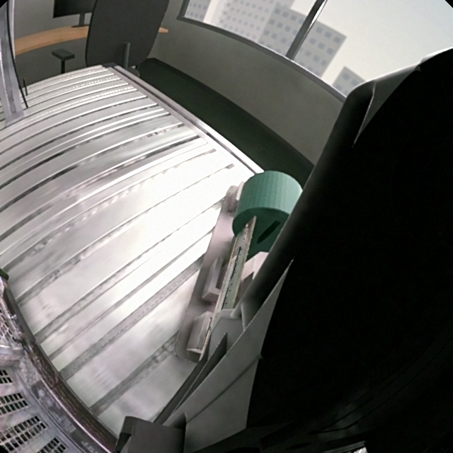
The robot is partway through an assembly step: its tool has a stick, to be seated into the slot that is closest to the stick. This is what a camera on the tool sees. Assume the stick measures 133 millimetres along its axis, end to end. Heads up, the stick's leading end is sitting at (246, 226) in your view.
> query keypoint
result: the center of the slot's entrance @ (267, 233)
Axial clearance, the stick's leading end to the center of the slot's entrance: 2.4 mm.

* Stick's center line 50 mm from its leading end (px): (227, 293)
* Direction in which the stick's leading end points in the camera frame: [0.27, -0.81, 0.52]
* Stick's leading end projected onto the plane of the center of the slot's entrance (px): (246, 223)
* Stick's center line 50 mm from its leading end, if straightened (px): (230, 291)
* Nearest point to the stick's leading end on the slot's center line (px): (266, 235)
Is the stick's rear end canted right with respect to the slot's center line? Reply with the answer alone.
No
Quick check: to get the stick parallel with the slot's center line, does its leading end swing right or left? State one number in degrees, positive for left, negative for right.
+2.0
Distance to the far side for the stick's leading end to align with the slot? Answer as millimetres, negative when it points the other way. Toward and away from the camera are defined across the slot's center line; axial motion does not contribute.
+6.4
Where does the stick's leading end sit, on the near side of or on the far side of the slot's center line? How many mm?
Near side, 6.4 mm
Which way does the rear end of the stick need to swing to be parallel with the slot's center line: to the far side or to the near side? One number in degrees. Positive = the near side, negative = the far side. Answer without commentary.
+5.6
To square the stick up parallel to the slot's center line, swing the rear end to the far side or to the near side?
Near side
